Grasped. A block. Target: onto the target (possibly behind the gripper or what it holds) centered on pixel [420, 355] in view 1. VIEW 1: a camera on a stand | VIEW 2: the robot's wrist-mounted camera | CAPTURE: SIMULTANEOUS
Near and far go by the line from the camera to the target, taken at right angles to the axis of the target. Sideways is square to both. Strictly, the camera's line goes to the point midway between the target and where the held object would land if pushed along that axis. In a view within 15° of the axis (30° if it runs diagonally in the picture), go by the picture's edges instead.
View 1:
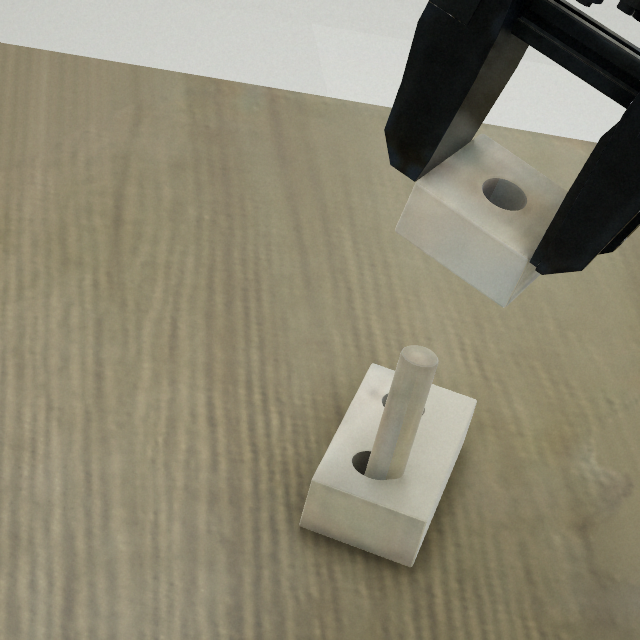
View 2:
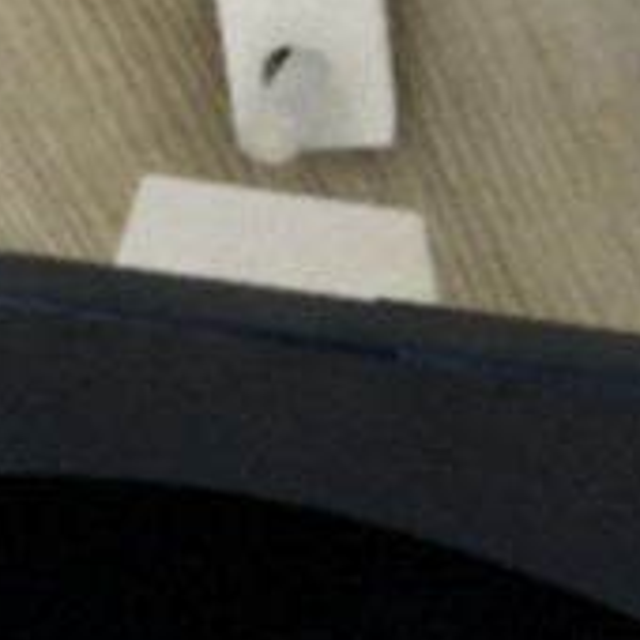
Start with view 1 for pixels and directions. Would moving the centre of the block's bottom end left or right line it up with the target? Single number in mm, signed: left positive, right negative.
+5.5

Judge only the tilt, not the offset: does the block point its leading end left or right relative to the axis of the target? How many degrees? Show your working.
Leading end at [480, 243]
10 mm back along its center line: [496, 210]
If it were straight, that would be at [492, 204]
The difference has a component of 5.4 px right
At about 4.56 px/mm, that's 5.4 / 4.56 = 1.2 mm
Its tail end leans asin(1.2 / 10) = 7° that way, so its leading end points left
Answer: Left, 7°

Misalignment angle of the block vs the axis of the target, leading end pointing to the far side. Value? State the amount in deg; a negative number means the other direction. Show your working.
If it were straight, the block would be seen about 63° from end-on
It's seen about 53° from end-on
Its tail end leans 63 - 53 = 10° to the near side, so its leading end points to the far side
Answer: +10

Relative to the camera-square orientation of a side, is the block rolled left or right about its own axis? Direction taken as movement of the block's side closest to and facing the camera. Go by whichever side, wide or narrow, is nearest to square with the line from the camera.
Left

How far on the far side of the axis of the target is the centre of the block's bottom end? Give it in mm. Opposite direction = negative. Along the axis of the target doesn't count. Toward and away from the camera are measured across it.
-6.2
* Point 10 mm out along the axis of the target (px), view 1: [431, 319]
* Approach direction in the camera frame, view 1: [-0.22, 0.83, 0.51]
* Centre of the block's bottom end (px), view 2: [266, 299]
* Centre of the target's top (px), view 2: [270, 138]
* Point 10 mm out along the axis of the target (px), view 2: [256, 163]
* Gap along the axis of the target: 36.1 mm
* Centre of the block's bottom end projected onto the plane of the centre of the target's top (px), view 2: [314, 172]
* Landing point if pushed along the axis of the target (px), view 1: [438, 375]
